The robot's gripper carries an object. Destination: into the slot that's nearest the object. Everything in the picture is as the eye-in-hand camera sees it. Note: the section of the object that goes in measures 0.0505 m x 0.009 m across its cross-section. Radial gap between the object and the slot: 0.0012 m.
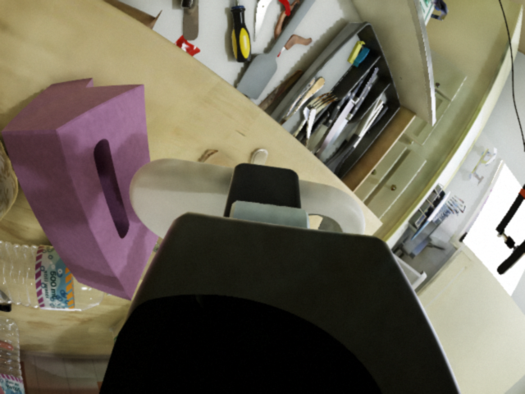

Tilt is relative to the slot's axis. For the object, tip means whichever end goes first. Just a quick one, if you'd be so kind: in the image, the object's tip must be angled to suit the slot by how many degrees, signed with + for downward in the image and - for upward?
+2.8°
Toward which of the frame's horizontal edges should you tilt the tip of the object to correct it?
Toward the bottom edge
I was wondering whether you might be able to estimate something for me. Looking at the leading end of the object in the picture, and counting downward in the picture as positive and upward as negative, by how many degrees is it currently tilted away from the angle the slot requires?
-2.8°
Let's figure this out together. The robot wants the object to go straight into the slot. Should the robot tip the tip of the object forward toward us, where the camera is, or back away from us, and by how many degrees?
Forward toward us, 2.0 degrees.
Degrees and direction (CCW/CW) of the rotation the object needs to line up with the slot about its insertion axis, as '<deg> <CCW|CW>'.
6.0 CW
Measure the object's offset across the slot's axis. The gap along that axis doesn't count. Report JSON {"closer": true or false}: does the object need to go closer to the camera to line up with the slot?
{"closer": true}
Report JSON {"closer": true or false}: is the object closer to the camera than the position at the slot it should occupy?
{"closer": false}
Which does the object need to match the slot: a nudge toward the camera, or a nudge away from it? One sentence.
It needs a nudge toward the camera.
